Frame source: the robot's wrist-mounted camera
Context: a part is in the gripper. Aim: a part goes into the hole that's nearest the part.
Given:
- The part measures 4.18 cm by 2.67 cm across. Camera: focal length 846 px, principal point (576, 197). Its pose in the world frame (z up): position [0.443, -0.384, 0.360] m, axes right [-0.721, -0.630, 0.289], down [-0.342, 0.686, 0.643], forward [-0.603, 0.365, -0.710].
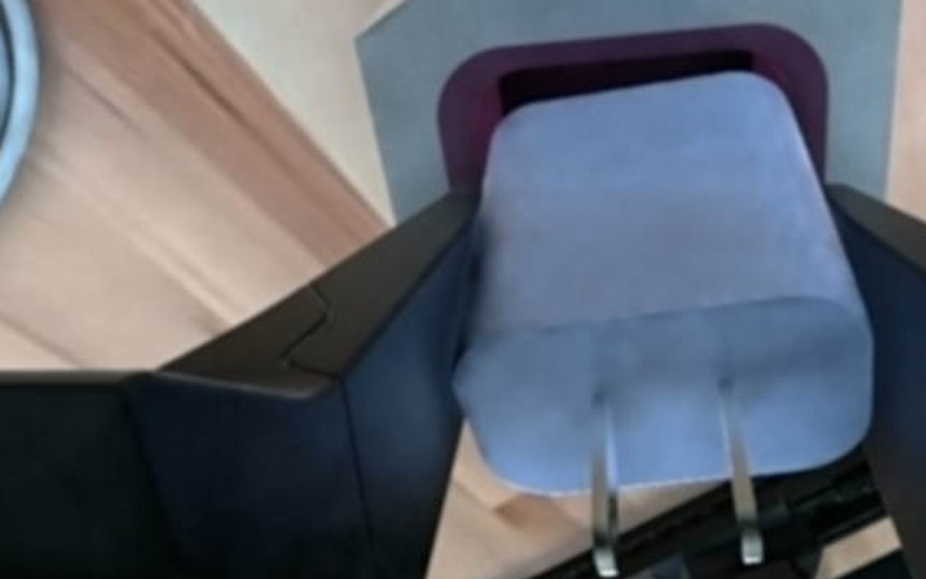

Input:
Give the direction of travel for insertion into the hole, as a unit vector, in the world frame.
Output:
[-0.38, 0.00, -0.92]
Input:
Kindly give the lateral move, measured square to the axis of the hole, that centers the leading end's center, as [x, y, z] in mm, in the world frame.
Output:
[0.6, 0.9, -0.3]
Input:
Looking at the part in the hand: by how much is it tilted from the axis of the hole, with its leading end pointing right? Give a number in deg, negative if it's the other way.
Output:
2
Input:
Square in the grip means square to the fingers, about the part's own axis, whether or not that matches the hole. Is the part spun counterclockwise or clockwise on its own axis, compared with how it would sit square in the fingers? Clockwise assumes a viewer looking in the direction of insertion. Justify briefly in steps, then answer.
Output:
Across its leading end, its midline runs from (501, 189) to (791, 146)
Square in the fingers, that would run from (497, 169) to (790, 167)
So it's rolled about 10° counterclockwise
Answer: counterclockwise
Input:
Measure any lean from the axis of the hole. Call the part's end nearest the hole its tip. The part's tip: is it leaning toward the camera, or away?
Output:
toward
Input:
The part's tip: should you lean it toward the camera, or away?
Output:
away
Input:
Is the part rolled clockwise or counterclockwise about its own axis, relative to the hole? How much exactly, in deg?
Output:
counterclockwise, 5 degrees
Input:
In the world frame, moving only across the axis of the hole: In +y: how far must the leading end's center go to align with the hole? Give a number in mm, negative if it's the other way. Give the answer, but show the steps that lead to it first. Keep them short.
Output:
Move right ≈ -1.1 mm, along [-0.62, -0.74, 0.26]
Move away from the camera ≈ 0.1 mm, along [-0.69, 0.67, 0.28]
y: -1.1 × -0.74 + 0.1 × 0.67 = 0.9 mm
Answer: 0.9
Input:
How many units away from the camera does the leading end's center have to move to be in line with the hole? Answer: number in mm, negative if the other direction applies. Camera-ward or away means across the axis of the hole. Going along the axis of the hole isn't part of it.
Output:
0.1
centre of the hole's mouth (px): (634, 159)
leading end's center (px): (643, 168)
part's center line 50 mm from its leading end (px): (670, 466)
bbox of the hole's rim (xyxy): [473, 49, 792, 255]
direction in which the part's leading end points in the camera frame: [0.01, -0.60, 0.80]
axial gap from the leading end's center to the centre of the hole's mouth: 3.7 mm
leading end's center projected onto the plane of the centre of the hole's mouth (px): (641, 157)
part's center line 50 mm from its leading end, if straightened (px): (677, 408)
